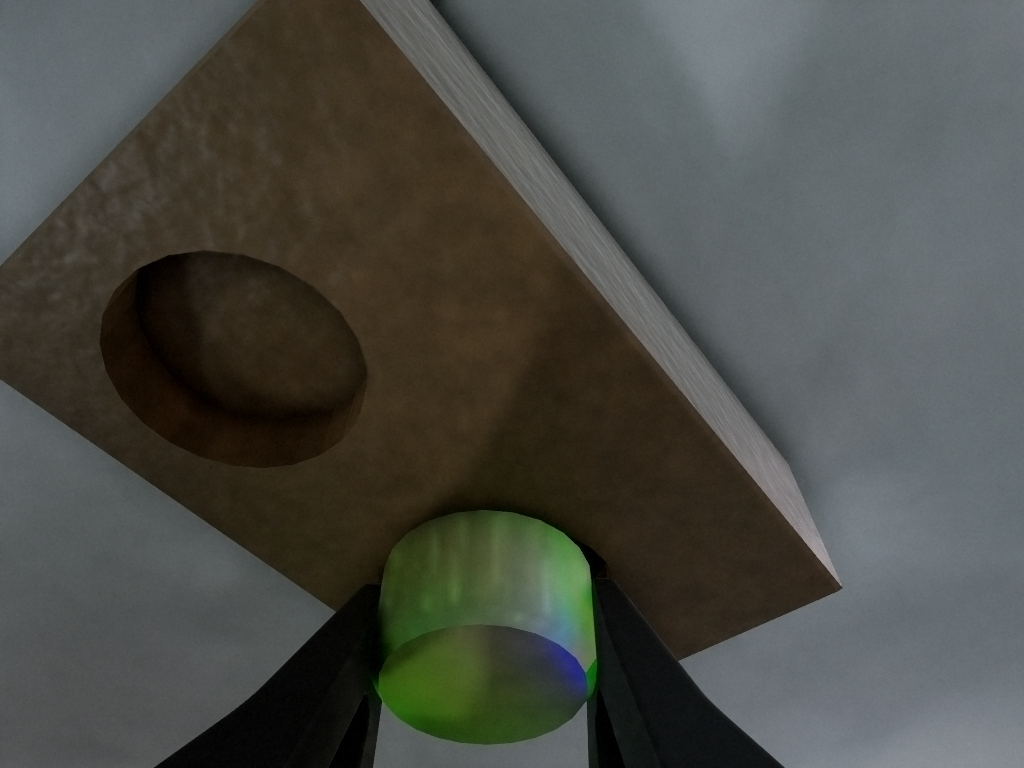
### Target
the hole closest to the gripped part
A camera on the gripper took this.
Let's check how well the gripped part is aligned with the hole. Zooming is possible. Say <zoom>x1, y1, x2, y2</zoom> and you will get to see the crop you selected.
<zoom>350, 310, 790, 750</zoom>
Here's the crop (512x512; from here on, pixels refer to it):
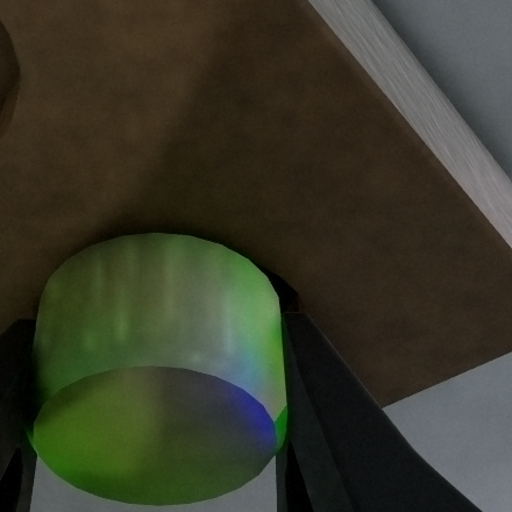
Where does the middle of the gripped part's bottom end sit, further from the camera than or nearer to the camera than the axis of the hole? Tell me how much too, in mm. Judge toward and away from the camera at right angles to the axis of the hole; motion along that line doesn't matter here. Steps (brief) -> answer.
Leading end at [160, 318], hole at [190, 335]
Gap along the axis ≈ 0.7 mm
Pushed straight in, it lands at [160, 313]
Its miss has a component of 21.5 px nearer to the camera
Scale that way ≈ 5.15 px/mm
Offset = 21.5 / 5.15 = 4.2 mm
Answer: Nearer, 4.2 mm
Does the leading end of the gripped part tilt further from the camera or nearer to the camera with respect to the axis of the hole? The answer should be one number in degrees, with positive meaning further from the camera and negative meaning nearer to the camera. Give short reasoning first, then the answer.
Leading end at [160, 318]
10 mm back along its center line: [157, 386]
If it were straight, that would be at [158, 386]
The difference has a component of 0.7 px further from the camera
At about 5.29 px/mm, that's 0.7 / 5.29 = 0.1 mm
Its tail end leans asin(0.1 / 10) = 1° that way, so its leading end points nearer to the camera
Answer: -1
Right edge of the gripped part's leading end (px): [281, 320]
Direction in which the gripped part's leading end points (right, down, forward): [0.01, -0.59, 0.81]
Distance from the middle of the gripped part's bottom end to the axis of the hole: 5.7 mm
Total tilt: 1 degree
